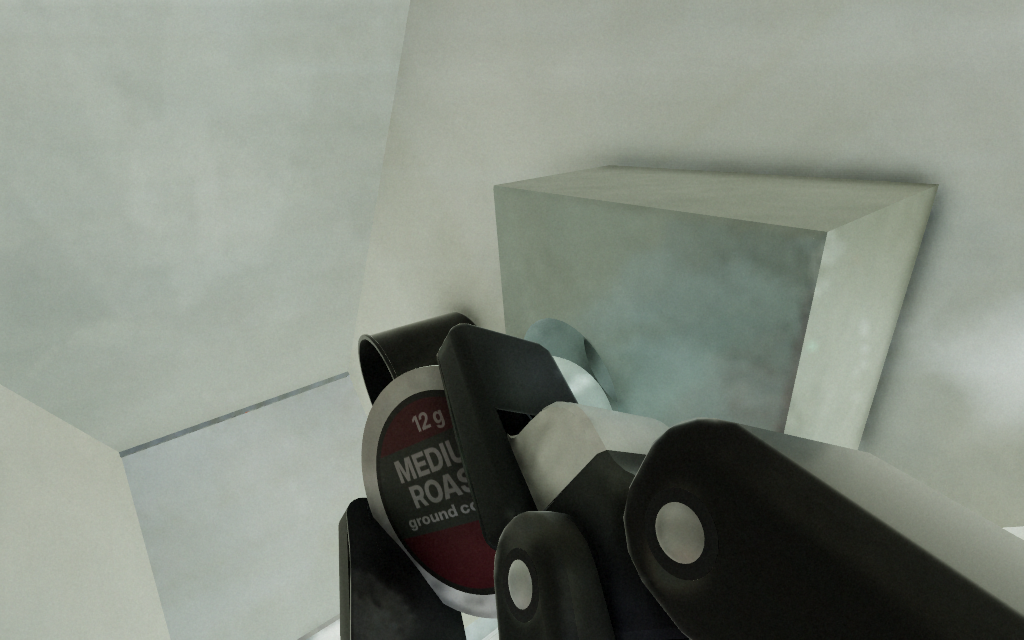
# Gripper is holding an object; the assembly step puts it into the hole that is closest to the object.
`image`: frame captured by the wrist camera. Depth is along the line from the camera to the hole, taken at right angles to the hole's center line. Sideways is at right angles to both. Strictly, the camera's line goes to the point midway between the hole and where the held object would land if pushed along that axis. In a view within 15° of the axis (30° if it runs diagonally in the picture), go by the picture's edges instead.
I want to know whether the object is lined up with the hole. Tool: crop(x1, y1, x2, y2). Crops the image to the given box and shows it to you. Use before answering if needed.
crop(300, 230, 710, 640)
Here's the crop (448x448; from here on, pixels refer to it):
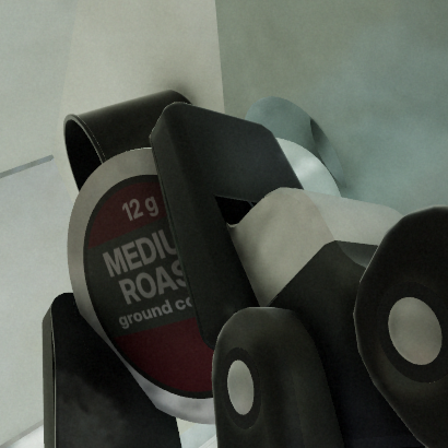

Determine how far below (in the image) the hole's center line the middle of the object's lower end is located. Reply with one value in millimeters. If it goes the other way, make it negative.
6.5

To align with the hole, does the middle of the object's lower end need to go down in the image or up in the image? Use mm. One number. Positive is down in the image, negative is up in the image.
-6.5

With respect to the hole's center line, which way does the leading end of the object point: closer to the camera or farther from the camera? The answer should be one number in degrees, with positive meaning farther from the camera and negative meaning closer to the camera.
28

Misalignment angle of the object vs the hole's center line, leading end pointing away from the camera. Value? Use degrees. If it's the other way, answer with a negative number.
28

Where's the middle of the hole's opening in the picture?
(289, 171)

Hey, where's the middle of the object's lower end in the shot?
(276, 206)

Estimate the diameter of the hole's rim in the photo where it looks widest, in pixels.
159 px

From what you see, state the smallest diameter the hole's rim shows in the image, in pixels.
88 px

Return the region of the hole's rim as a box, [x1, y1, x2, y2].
[242, 96, 348, 244]

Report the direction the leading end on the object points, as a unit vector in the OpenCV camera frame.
[0.51, -0.13, 0.85]

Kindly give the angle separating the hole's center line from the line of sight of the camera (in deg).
57 deg

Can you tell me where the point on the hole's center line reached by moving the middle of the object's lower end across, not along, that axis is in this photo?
(262, 183)

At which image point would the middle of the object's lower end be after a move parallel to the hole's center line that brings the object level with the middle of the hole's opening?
(302, 192)
